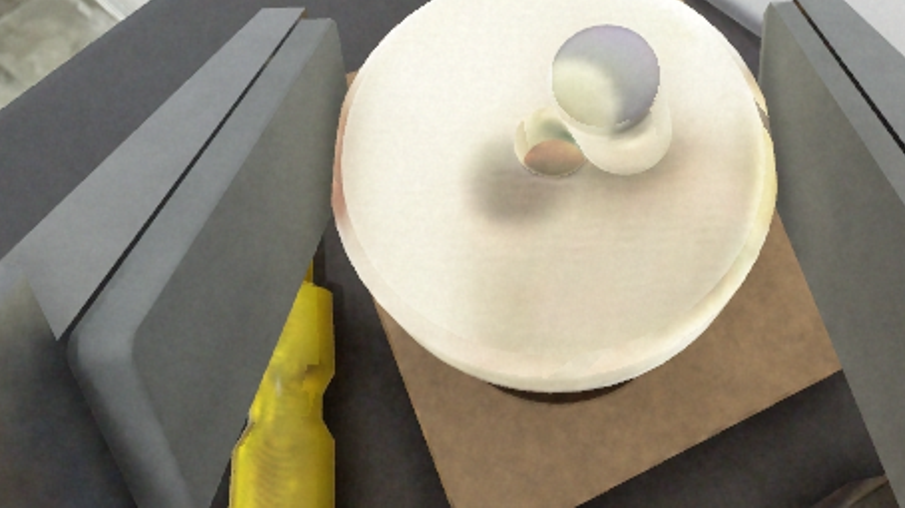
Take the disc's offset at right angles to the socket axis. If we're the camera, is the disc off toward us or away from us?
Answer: toward us
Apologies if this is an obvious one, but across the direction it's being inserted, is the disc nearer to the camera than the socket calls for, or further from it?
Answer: nearer
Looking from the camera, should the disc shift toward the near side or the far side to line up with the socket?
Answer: Far side
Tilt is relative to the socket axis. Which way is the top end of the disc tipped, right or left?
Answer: It's tipped left.
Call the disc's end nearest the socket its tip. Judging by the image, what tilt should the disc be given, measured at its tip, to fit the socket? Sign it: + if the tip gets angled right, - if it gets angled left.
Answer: -3°
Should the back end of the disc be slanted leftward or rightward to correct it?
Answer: It should be slanted rightward.
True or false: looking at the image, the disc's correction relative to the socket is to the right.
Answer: True
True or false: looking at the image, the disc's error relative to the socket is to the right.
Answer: False
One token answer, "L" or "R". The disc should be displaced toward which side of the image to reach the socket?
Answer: R
